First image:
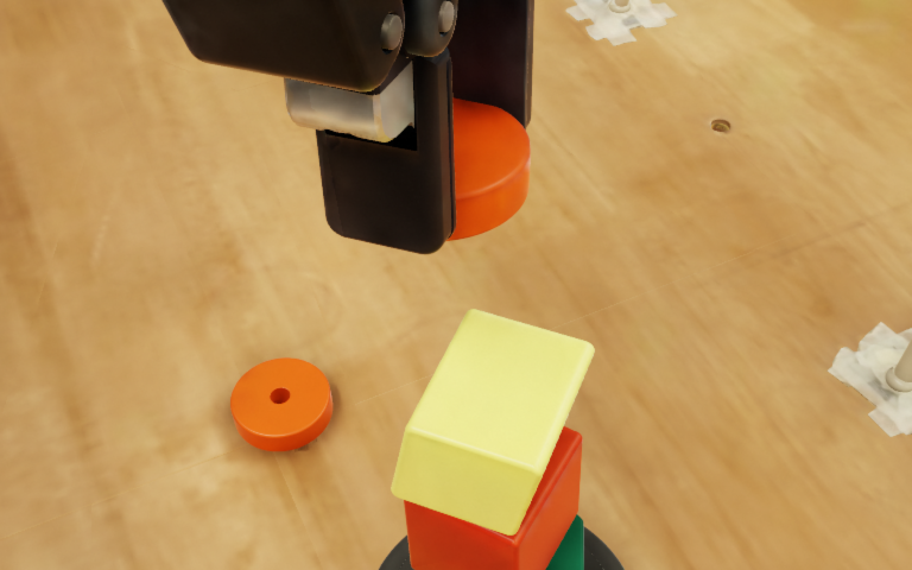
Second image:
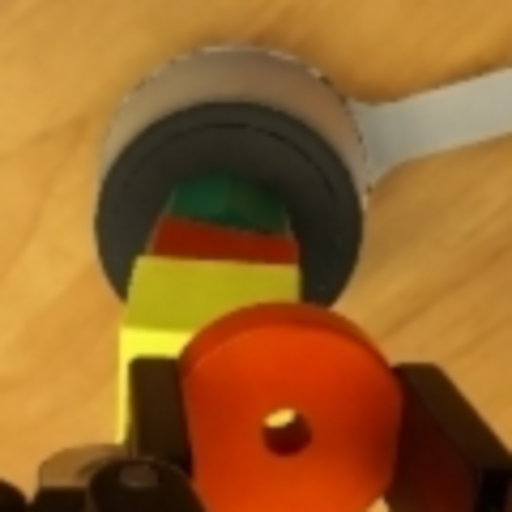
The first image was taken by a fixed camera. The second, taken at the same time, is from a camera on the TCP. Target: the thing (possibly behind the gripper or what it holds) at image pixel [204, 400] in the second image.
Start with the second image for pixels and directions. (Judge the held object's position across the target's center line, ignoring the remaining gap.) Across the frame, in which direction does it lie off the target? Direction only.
right
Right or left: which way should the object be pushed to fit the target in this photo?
It should be pushed to the left.
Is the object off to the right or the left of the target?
It's off to the right.
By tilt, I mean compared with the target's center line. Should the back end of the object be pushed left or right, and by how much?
Left, 8°
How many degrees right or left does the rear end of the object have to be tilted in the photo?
8° left.
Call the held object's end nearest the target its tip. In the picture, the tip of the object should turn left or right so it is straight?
right
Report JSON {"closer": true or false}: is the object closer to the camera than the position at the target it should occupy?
{"closer": true}
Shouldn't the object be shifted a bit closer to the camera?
No
